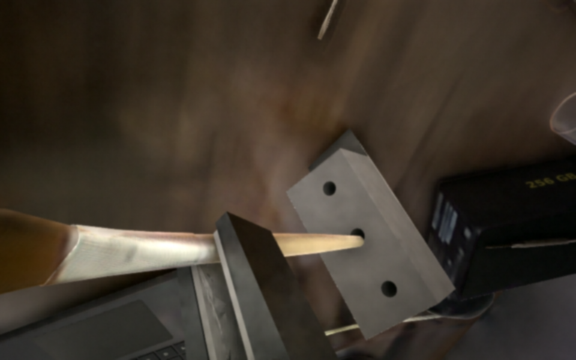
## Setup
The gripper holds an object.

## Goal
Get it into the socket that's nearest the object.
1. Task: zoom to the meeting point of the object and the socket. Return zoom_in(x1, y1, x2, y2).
zoom_in(320, 190, 420, 290)
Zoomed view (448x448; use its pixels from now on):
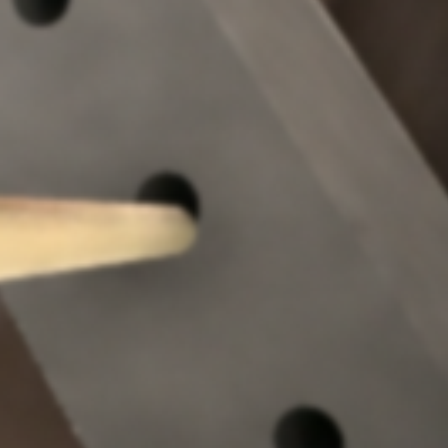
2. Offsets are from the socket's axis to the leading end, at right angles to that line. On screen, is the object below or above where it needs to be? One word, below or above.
below
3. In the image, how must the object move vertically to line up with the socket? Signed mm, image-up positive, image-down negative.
+3 mm
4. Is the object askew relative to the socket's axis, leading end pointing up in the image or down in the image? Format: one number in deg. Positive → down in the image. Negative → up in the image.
2
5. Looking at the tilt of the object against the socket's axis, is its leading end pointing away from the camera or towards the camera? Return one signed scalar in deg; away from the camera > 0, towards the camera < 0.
6
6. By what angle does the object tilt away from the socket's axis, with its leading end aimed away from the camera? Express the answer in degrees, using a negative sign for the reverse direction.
6
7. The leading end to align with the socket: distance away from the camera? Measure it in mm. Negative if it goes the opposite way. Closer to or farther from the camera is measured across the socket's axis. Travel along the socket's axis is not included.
4
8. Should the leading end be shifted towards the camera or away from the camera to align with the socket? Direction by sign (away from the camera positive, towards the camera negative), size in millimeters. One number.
4
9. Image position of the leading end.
[178, 229]
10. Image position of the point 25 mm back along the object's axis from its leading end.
[104, 233]
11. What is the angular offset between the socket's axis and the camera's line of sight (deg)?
24
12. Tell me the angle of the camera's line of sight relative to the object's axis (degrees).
18
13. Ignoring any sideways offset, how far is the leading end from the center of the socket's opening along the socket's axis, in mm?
7 mm
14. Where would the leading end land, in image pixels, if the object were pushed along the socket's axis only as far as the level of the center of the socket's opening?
[201, 225]
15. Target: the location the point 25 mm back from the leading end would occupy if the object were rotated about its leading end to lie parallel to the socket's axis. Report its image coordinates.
[83, 244]
